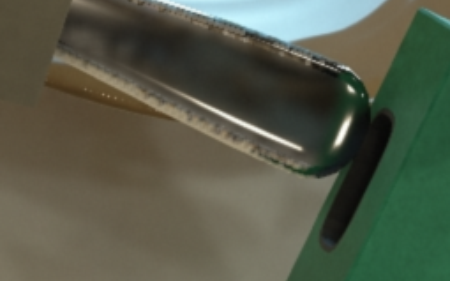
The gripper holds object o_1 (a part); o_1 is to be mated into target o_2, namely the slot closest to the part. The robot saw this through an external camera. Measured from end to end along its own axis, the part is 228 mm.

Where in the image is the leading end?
(361, 137)
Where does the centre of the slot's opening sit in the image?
(357, 180)
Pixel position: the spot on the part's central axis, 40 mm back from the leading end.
(140, 44)
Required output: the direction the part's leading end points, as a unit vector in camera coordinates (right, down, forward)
[0.86, 0.39, 0.33]
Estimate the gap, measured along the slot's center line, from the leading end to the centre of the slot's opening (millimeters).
1 mm
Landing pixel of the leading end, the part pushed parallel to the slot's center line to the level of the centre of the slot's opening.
(365, 139)
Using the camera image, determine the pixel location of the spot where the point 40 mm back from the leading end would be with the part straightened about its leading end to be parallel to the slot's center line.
(140, 42)
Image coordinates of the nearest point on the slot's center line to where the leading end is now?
(352, 178)
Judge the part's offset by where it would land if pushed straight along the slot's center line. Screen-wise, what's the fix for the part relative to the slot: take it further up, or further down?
Take it further down on the screen.
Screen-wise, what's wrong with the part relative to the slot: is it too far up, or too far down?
It's too far up on the screen.
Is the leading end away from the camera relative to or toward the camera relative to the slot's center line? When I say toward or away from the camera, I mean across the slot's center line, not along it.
Away
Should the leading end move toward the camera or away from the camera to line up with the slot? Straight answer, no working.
Toward
